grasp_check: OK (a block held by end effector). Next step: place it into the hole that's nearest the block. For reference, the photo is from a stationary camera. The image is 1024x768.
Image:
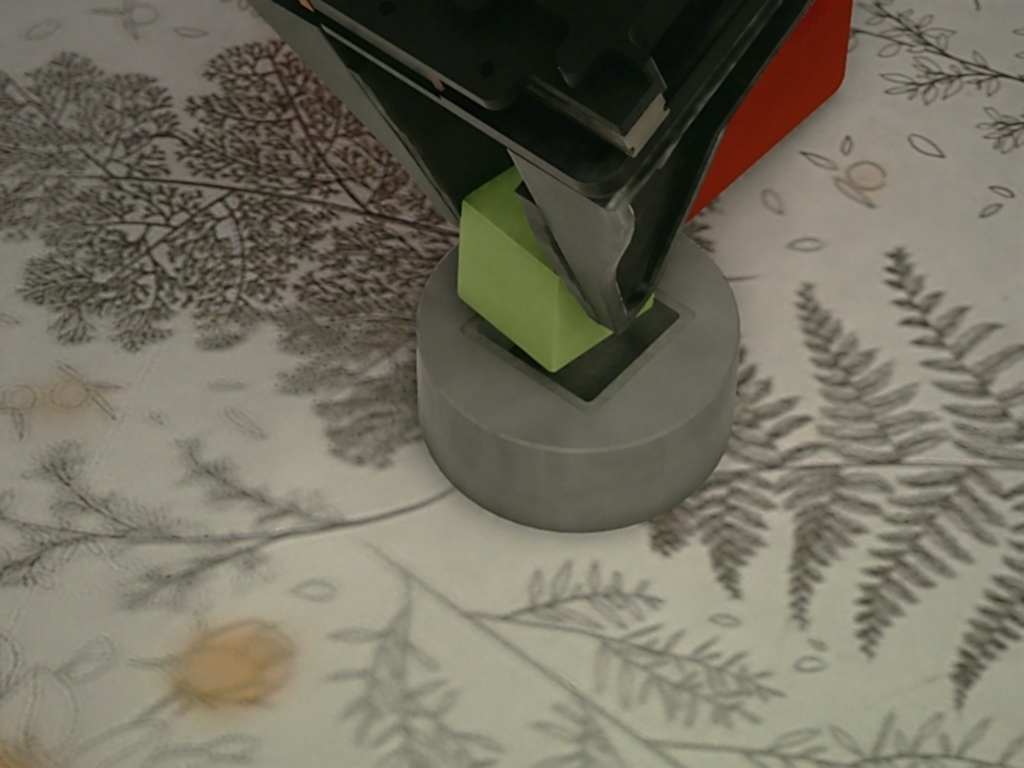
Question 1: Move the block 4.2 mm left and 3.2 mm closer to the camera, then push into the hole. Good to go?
No. That move goes the wrong way. Tilt the block's upper end 2° left and 3° closer to the camera, pivoting on its bottom. Roll it 7° counterclockwise, as seen from its upper end. Shift the block 4.2 mm right and 3.2 mm closer to the camera. Then push it straight in.

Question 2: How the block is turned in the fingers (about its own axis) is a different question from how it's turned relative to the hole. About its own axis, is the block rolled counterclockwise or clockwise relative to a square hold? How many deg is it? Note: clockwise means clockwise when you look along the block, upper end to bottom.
clockwise, 6°

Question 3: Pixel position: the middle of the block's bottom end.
(554, 302)

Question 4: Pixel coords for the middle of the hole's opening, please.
(578, 322)

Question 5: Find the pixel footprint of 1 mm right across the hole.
5.7

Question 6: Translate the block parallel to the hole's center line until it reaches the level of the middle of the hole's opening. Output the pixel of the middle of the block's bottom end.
(554, 307)

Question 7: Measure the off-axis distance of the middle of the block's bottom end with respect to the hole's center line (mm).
5.3 mm

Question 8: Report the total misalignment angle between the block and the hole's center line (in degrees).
4°
